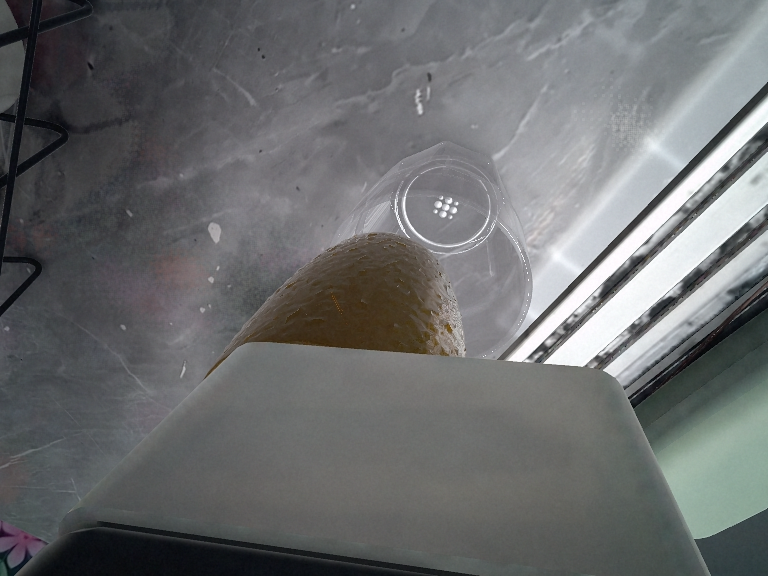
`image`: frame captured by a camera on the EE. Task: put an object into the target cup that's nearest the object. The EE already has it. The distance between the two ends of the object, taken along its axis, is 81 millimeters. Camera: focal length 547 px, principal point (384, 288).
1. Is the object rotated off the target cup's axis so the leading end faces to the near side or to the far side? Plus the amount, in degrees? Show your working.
Leading end at (387, 286)
30 mm back along its center line: (369, 333)
If it were straight, that would be at (370, 332)
The difference has a component of 2.0 px to the far side
At about 2.3 px/mm, that's 2.0 / 2.3 = 0.9 mm
Its back end leans asin(0.9 / 30) = 2° that way, so its leading end points to the near side
=> 2° to the near side

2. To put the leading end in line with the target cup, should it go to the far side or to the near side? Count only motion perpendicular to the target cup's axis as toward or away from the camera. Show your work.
Leading end at (387, 286), target cup at (424, 288)
Gap along the axis ≈ 9.3 mm
Pushed straight in, it lands at (392, 274)
Its miss has a component of 3.6 px to the near side
Scale that way ≈ 2.11 px/mm
Offset = 3.6 / 2.11 = 1.7 mm
=> Far side

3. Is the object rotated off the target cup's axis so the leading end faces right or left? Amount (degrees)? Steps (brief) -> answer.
Leading end at (387, 286)
30 mm back along its center line: (369, 333)
If it were straight, that would be at (370, 332)
The difference has a component of 0.9 px left
At about 2.94 px/mm, that's 0.9 / 2.94 = 0.3 mm
Its back end leans asin(0.3 / 30) = 1° that way, so its leading end points right
=> 1° right

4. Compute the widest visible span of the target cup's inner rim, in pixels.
197

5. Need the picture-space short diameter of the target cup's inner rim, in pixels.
166

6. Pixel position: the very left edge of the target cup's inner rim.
(331, 258)

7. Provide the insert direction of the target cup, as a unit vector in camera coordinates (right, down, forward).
[0.20, -0.52, 0.83]

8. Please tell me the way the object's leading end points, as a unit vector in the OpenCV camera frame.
[0.21, -0.54, 0.81]
